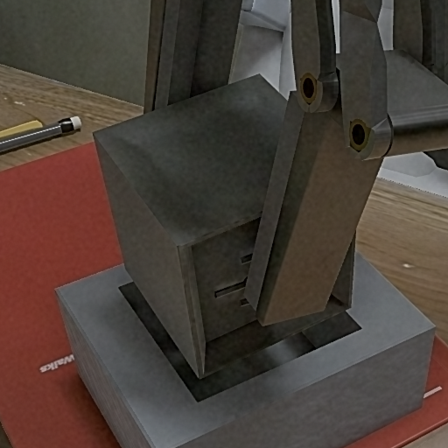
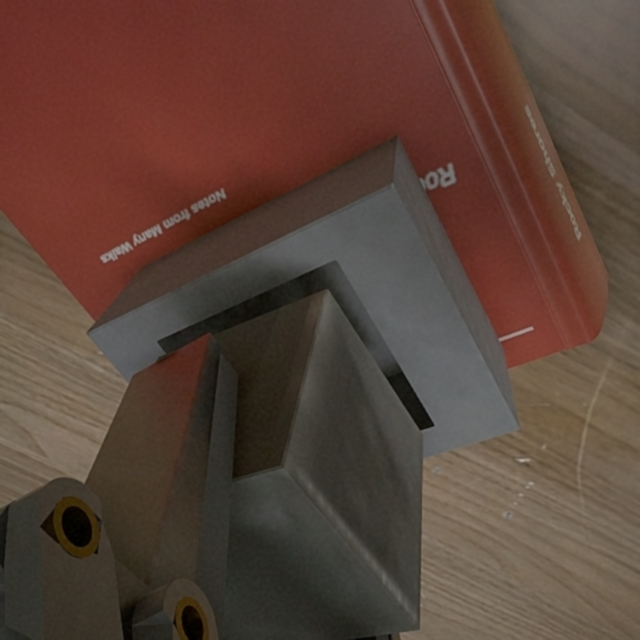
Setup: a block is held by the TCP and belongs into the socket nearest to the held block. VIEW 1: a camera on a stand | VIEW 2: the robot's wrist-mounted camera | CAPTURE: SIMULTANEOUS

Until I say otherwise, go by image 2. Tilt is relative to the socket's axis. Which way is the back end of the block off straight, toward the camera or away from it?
Away from the camera, by 5°.

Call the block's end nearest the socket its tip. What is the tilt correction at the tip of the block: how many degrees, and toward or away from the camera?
5° away from the camera

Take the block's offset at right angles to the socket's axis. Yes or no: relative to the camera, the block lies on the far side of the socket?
No
